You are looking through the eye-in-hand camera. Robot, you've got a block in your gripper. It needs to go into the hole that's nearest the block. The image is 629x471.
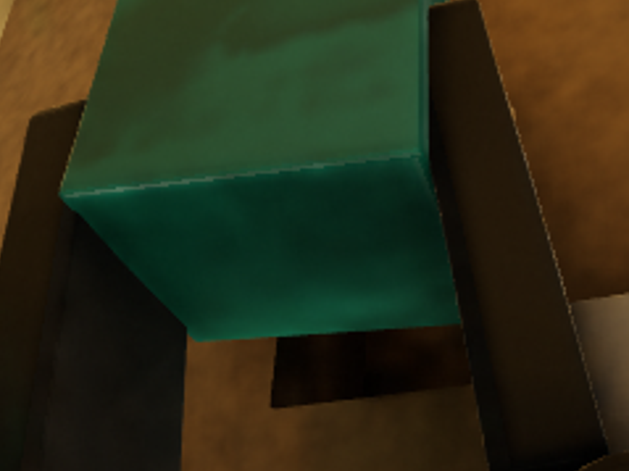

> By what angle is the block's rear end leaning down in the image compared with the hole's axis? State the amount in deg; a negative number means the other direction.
-16

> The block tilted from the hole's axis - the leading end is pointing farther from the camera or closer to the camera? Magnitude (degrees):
13 degrees farther

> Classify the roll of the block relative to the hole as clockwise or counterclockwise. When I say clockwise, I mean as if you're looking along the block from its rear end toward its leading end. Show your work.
Across its leading end, its midline runs from (214, 222) to (483, 194)
Matched to the hole, that would run from (215, 215) to (483, 201)
So it's rolled about 3° counterclockwise
Answer: Counterclockwise

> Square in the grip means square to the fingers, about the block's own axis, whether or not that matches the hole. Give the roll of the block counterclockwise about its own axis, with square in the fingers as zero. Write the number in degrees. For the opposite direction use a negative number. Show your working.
Across its leading end, its midline runs from (214, 222) to (483, 194)
Square in the fingers, that would run from (212, 238) to (480, 177)
So it's rolled about 8° clockwise
Answer: -8

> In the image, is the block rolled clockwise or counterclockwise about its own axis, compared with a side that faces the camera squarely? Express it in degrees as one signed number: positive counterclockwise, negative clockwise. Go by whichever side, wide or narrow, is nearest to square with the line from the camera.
-28

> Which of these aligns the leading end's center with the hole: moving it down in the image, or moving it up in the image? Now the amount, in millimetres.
1.4 mm down

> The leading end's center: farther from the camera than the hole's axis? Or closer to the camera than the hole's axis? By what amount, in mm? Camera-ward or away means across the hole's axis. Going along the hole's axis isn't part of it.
2.7 mm farther

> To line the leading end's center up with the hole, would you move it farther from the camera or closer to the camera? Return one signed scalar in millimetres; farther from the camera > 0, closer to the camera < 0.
-2.7
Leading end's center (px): (343, 208)
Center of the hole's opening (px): (391, 256)
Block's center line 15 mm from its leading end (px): (297, 124)
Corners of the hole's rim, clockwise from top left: (295, 170), (514, 104), (527, 377), (269, 409)
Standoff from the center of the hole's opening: 7.2 mm
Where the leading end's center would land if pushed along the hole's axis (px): (383, 234)
